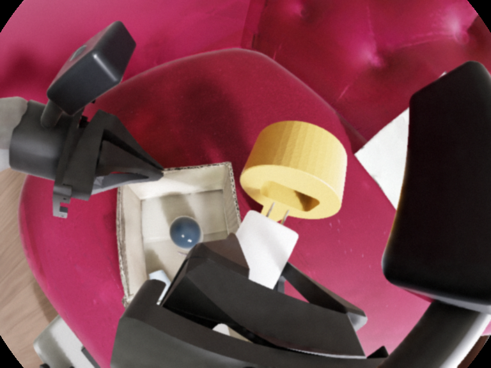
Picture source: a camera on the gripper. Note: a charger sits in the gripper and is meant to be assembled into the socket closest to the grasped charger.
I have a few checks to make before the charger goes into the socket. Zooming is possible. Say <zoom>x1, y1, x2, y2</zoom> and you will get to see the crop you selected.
<zoom>200, 170, 340, 310</zoom>
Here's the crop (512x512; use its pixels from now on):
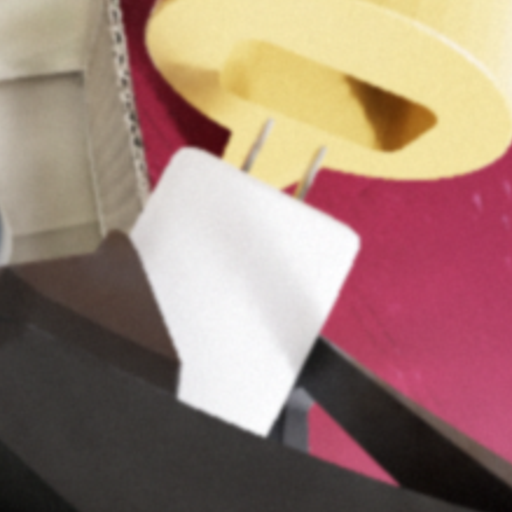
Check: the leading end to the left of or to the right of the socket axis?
Left
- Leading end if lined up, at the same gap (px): [311, 140]
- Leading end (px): [295, 134]
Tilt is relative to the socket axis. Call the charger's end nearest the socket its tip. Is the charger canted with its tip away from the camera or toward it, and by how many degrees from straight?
Tip toward the camera, 2.4°
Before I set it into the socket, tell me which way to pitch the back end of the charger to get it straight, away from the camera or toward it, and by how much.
Toward the camera by 2.4°
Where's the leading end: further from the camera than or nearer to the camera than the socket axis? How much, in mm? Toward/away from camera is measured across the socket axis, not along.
Nearer, 0.3 mm
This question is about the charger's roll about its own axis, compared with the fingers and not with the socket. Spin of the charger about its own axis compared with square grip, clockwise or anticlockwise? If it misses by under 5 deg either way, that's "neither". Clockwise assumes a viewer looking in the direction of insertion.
Anticlockwise
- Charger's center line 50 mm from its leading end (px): [185, 349]
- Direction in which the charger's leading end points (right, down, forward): [0.47, -0.82, 0.34]
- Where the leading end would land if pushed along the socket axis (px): [308, 95]
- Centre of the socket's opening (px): [324, 100]
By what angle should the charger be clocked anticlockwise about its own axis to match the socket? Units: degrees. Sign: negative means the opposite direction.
-0.3
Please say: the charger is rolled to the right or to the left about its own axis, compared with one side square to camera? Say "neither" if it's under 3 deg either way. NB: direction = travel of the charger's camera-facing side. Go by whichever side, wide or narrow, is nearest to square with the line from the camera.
Right
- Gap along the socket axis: 9.6 mm
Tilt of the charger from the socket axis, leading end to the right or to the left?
Right
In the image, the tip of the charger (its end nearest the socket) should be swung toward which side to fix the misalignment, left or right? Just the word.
left
